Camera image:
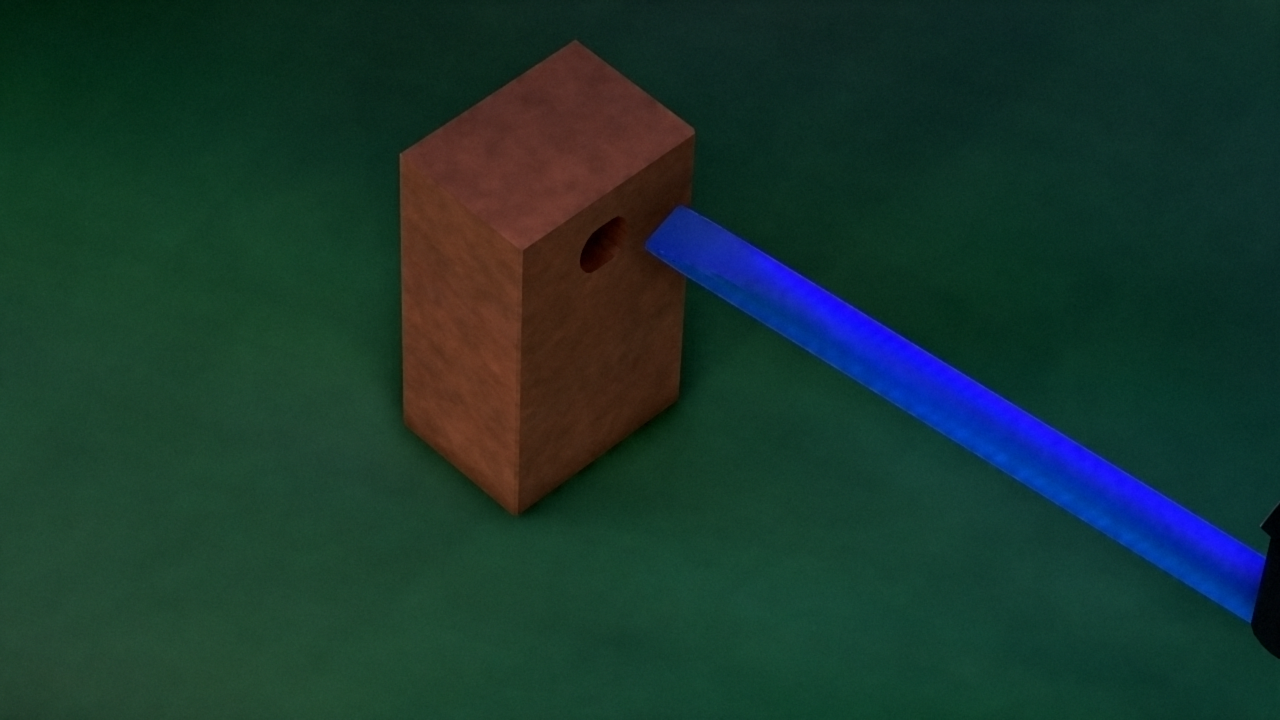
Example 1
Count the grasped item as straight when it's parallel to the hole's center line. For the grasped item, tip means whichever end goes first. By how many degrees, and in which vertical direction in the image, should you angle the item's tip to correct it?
5.7° up
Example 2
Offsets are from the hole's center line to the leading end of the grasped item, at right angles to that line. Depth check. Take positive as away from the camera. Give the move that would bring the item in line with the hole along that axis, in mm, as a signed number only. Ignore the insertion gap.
+3
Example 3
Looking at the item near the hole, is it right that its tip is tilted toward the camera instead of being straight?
Yes
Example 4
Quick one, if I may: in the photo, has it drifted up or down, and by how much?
Up, 7 mm
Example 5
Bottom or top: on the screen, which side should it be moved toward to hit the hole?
bottom
